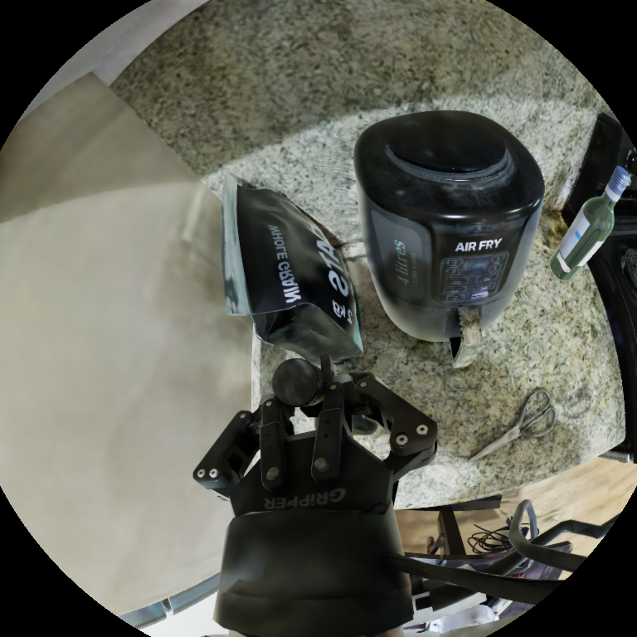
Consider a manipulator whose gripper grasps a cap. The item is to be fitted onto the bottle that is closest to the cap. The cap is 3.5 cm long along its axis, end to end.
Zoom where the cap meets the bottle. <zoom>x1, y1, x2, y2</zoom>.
<zoom>250, 340, 370, 460</zoom>
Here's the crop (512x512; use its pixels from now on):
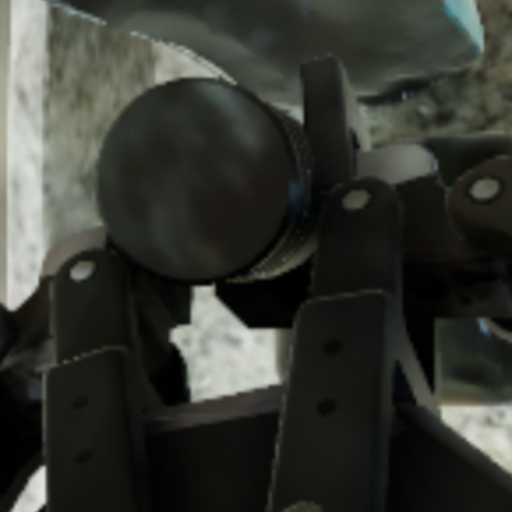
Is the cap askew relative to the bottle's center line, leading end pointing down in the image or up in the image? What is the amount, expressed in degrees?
Up, 1°
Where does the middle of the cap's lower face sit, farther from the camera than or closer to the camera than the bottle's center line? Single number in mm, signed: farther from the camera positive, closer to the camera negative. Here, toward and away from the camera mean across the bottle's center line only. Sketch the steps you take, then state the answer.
Leading end at (249, 192), bottle at (270, 267)
Gap along the axis ≈ 15.8 mm
Pushed straight on, it lands at (283, 199)
Its miss has a component of 3.7 px closer to the camera
Scale that way ≈ 4.93 px/mm
Offset = 3.7 / 4.93 = 0.8 mm
Final answer: -0.8
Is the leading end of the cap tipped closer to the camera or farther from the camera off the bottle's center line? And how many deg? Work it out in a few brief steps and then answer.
If it were straight, the cap would be seen about 24° from end-on
It's seen about 14° from end-on
Its tail end leans 24 - 14 = 10° closer to the camera, so its leading end points farther from the camera
Final answer: Farther, 10°
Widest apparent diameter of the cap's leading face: 173 px
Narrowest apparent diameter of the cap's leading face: 169 px
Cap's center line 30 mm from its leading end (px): (202, 181)
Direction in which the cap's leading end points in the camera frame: [0.19, 0.31, 0.93]
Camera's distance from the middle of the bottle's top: 20.1 cm
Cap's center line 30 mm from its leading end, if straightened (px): (169, 173)
